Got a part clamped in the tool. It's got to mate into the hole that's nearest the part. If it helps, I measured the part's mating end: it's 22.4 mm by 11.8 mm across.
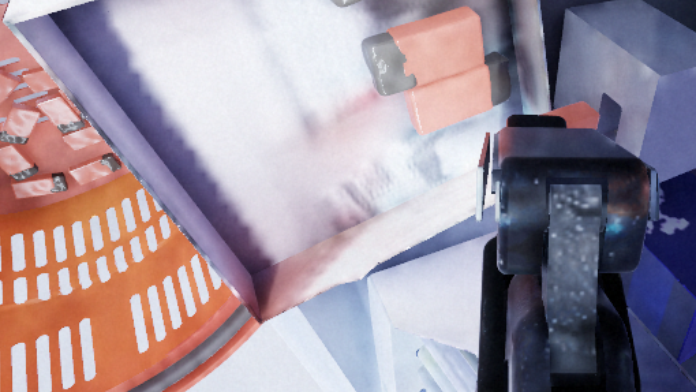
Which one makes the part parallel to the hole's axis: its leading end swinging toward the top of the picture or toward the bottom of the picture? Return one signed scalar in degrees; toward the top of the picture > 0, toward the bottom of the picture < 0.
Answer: -2.6

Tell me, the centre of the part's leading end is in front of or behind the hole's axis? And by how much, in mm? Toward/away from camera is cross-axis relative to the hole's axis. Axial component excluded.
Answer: 3.7 mm in front

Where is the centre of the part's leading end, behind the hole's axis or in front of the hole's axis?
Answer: in front

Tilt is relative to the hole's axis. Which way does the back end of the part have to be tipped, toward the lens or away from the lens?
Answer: Away from the lens

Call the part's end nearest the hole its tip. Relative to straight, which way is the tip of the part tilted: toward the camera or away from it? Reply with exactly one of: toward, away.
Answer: away

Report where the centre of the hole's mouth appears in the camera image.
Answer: (607, 122)

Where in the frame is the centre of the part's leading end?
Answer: (588, 128)

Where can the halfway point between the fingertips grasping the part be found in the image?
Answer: (533, 149)

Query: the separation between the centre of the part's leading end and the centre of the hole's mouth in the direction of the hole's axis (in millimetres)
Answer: 12.4

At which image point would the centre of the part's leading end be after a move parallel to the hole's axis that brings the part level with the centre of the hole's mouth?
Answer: (612, 120)
